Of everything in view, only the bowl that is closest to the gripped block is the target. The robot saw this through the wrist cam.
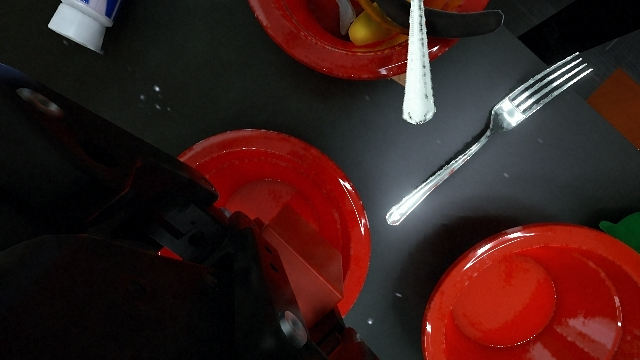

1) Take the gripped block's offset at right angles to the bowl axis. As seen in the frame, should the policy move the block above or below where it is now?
Below
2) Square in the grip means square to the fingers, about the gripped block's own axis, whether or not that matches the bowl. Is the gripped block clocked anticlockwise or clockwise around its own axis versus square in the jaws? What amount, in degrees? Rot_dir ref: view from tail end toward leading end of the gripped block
anticlockwise, 3°
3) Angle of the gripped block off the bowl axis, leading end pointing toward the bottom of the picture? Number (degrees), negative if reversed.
0
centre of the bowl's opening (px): (252, 248)
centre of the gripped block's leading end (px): (289, 253)
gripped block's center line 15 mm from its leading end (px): (284, 264)
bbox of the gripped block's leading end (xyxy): [238, 201, 342, 302]
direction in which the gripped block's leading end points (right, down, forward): [0.06, -0.12, 0.99]
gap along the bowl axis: 31.0 mm
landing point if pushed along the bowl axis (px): (297, 235)
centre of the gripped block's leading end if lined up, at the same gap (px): (236, 267)
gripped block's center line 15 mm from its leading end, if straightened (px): (284, 264)
